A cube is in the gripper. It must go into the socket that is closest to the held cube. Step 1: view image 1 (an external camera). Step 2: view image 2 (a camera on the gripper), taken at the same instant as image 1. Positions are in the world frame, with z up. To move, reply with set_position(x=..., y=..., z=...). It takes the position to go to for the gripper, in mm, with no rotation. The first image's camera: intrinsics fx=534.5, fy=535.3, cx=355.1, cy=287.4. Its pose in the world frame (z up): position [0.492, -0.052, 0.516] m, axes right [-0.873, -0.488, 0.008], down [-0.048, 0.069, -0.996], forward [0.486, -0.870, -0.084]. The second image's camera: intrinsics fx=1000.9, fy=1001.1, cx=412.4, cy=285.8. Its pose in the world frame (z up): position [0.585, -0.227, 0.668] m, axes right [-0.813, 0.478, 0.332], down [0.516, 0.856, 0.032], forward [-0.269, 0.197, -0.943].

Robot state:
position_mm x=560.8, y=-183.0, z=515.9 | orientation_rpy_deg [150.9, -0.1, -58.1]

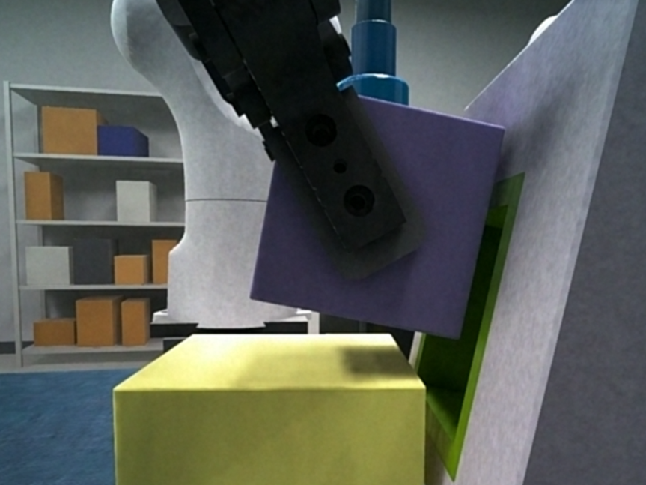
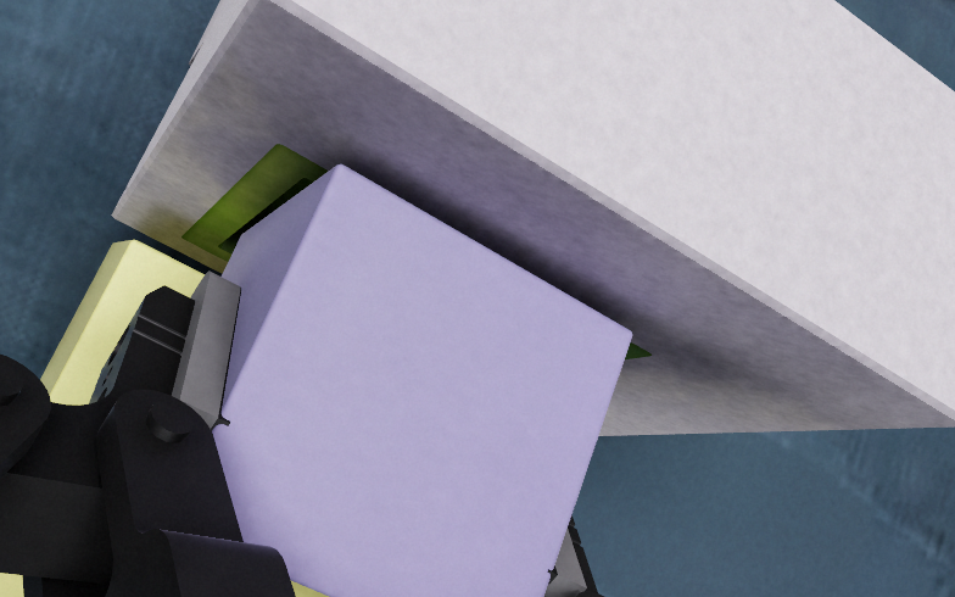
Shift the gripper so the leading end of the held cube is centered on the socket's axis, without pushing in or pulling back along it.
set_position(x=562.8, y=-178.5, z=495.9)
